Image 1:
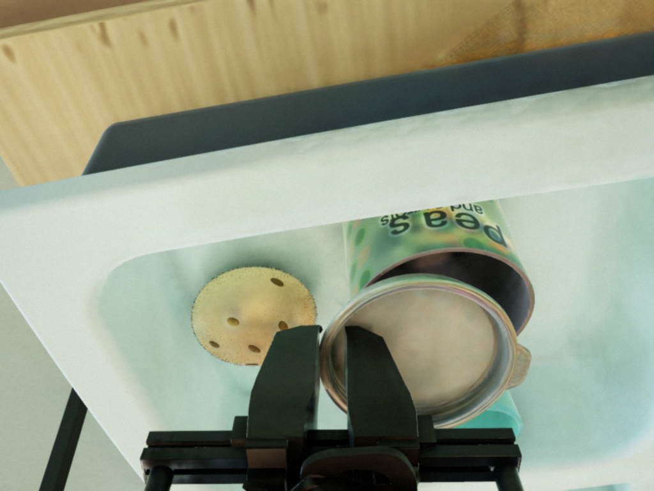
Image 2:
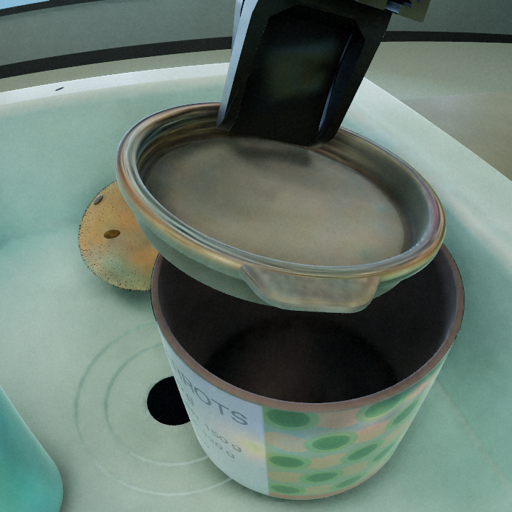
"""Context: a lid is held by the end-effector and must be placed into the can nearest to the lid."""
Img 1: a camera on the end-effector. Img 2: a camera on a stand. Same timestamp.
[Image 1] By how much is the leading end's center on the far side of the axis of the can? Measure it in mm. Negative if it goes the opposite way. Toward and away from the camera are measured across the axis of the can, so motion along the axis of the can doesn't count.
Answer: 2.1

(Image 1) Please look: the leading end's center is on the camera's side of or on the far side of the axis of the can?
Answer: far side

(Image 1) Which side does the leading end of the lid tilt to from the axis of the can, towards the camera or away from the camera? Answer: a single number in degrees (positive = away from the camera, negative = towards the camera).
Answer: 12.1

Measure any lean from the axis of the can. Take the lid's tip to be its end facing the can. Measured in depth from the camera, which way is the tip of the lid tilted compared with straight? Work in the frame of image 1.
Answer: Away from the camera
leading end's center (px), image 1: (414, 345)
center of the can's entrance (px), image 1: (442, 316)
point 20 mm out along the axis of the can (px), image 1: (453, 363)
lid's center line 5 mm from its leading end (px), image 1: (416, 355)
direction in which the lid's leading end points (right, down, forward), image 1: [0.00, -0.50, 0.87]
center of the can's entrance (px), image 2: (309, 268)
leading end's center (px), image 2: (278, 204)
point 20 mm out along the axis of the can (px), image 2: (315, 184)
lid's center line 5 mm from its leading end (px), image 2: (283, 183)
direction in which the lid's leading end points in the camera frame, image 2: [-0.25, 0.88, 0.41]
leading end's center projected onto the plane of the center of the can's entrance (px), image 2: (277, 237)
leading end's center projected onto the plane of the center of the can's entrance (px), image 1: (410, 325)
